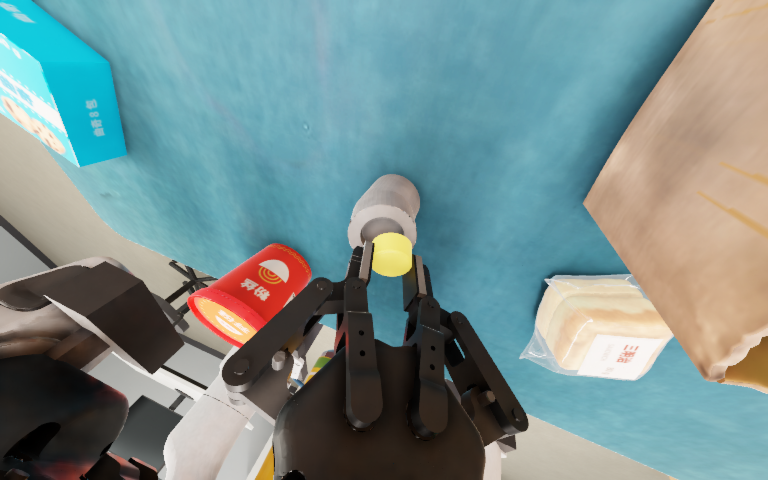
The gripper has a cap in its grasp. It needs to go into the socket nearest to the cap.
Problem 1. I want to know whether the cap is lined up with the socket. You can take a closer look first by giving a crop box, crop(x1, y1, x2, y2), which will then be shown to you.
crop(330, 150, 460, 280)
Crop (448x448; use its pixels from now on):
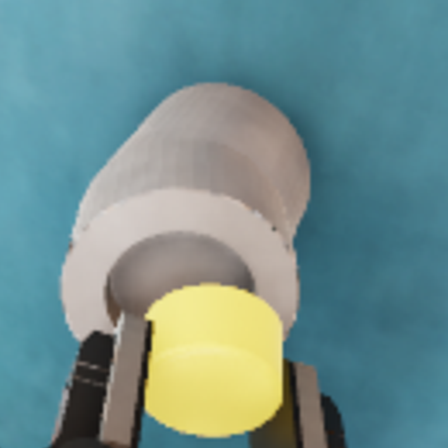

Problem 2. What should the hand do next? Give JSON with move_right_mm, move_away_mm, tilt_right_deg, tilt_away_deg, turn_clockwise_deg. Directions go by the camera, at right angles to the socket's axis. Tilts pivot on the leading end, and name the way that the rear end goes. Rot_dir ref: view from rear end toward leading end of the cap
{"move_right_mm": -7.5, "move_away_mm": 2.0, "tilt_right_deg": 3, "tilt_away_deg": -13, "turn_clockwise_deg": 0}

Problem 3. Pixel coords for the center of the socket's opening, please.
(180, 298)

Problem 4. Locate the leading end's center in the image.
(212, 334)

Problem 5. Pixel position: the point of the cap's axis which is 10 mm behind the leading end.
(210, 369)

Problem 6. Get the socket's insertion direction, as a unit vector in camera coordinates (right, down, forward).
[0.01, -0.55, 0.83]

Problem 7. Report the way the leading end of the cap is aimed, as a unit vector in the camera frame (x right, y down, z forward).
[0.07, -0.72, 0.69]

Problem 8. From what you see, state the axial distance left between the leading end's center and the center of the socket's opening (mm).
17.5

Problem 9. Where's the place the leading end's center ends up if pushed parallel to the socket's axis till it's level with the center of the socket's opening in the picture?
(211, 291)
